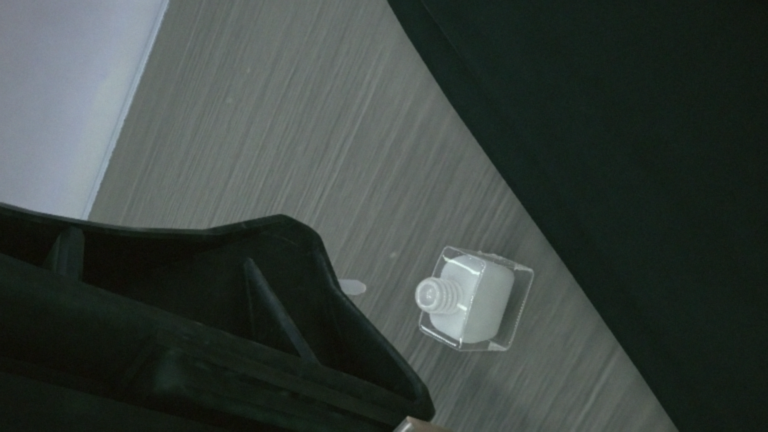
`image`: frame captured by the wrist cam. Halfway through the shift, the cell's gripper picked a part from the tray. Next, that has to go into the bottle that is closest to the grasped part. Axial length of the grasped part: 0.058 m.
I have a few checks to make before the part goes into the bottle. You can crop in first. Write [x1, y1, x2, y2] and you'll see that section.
[300, 170, 470, 340]
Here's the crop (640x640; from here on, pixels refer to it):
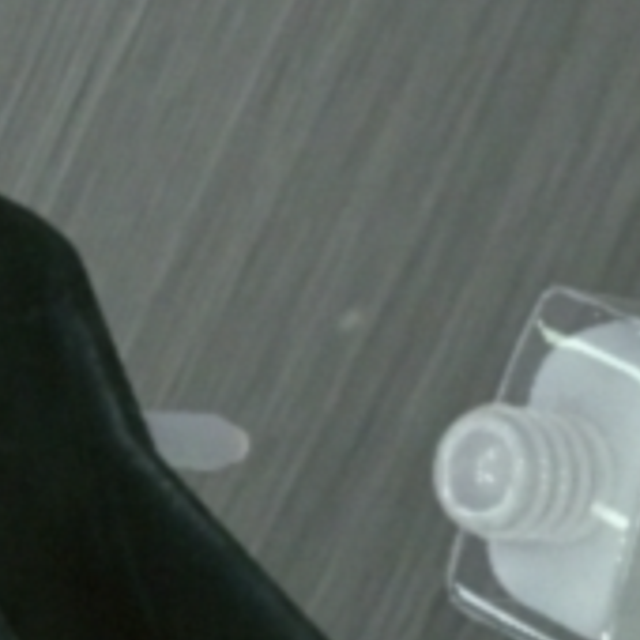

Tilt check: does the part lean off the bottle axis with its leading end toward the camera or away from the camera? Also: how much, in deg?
away, 3 degrees

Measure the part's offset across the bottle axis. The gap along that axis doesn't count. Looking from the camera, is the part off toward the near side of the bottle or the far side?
Near side

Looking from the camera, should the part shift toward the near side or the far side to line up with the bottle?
Far side
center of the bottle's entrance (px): [476, 469]
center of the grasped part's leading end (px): [238, 444]
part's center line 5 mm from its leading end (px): [195, 440]
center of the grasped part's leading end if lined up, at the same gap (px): [210, 444]
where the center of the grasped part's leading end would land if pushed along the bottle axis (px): [503, 470]
